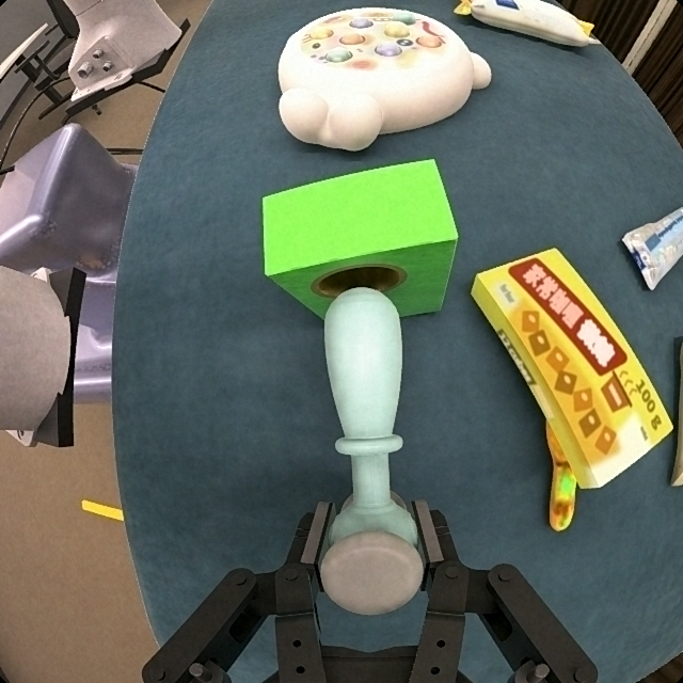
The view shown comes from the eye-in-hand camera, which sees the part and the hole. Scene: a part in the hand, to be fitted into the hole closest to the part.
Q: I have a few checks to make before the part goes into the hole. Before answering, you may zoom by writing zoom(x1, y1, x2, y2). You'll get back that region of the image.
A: zoom(180, 250, 520, 590)
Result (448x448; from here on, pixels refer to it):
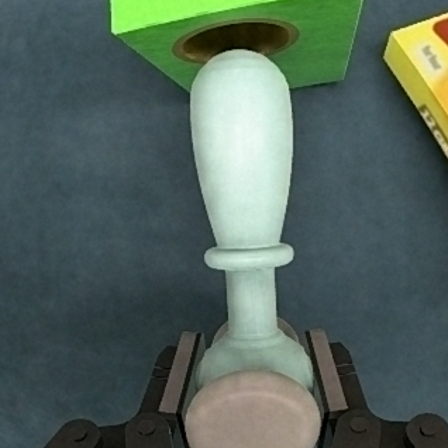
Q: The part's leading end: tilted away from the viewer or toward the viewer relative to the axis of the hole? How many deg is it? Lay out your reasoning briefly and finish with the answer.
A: If it were straight, the part would be seen about 71° from end-on
It's seen about 70° from end-on
Its back end leans 71 - 70 = 1° toward the viewer, so its leading end points away from the viewer
Answer: 1° away
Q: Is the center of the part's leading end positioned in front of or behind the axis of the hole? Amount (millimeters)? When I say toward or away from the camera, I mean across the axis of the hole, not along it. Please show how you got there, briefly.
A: Leading end at (236,51), hole at (236,44)
Gap along the axis ≈ 2.7 mm
Pushed straight in, it lands at (235,44)
Its miss has a component of 0.1 px away from the viewer
Scale that way ≈ 1.04 px/mm
Offset = 0.1 / 1.04 = 0.1 mm
Answer: 0.1 mm behind
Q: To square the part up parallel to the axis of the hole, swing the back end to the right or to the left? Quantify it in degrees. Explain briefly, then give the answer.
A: Leading end at (236,51)
50 mm back along its center line: (245,205)
If it were straight, that would be at (257,204)
The difference has a component of 11.3 px to the left
At about 3.23 px/mm, that's 11.3 / 3.23 = 3.5 mm
Its back end leans asin(3.5 / 50) = 4° that way, so its leading end points to the right
Answer: 4° right
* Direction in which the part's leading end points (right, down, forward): [-0.05, -0.98, 0.20]
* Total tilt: 4°
